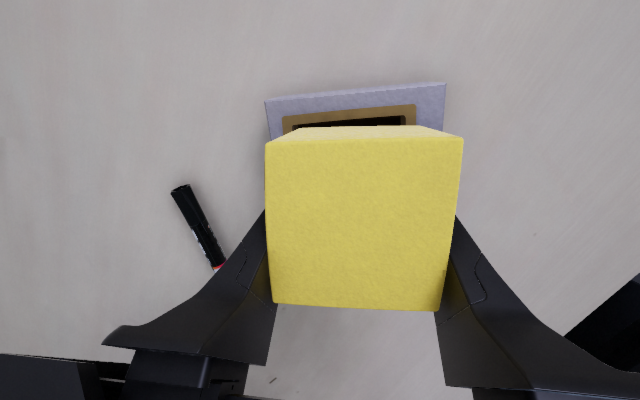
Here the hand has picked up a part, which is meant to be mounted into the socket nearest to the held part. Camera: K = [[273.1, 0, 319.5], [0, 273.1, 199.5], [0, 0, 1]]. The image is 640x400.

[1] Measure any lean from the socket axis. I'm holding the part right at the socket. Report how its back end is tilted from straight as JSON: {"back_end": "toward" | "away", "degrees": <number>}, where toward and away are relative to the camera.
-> {"back_end": "toward", "degrees": 5}
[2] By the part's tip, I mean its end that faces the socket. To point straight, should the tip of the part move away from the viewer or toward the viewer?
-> toward
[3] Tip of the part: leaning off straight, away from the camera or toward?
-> Away
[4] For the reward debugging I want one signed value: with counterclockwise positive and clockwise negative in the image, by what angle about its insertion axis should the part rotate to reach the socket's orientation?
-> 3°
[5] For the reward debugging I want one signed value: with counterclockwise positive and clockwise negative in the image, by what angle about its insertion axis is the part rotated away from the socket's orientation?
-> -3°
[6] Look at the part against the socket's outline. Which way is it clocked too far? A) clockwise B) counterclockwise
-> A
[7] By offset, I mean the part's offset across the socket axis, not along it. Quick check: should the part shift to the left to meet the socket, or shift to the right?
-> It should shift to the left.
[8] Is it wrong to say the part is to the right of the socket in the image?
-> No
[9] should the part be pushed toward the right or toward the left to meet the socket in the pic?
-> toward the left
